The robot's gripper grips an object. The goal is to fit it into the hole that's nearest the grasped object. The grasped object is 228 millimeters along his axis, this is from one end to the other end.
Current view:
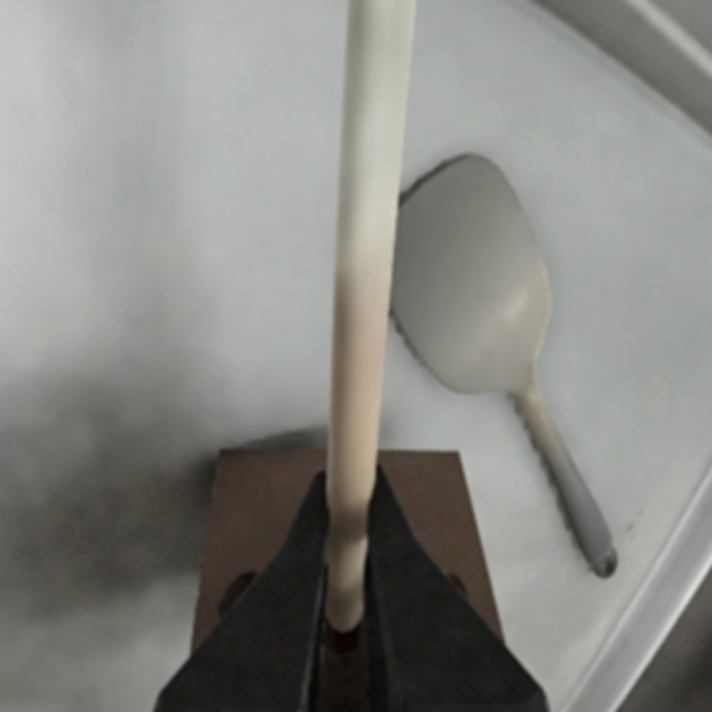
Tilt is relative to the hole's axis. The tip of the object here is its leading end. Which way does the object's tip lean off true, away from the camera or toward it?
Away
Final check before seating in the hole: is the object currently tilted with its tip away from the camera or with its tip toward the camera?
It is tilted with its tip 7° away from the camera.
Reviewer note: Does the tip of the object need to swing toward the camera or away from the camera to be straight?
The tip needs to swing 7° toward the camera.
